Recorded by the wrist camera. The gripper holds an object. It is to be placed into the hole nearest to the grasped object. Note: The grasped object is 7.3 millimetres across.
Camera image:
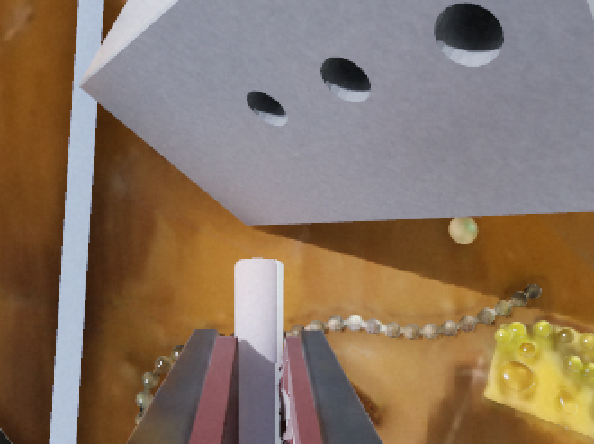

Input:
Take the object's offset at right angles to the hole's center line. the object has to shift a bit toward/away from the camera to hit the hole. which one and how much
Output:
away, 4.4 mm

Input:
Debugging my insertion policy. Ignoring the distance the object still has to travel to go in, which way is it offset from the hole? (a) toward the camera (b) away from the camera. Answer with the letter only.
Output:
a

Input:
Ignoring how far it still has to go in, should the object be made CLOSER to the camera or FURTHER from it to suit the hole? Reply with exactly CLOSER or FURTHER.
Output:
FURTHER

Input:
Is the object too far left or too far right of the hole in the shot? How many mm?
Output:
Right, 1.4 mm

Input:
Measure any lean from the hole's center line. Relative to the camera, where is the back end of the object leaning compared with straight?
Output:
Away from the camera

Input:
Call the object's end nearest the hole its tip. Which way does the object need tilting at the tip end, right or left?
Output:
Right

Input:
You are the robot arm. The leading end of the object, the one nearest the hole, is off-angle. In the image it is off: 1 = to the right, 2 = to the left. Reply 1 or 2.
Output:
2
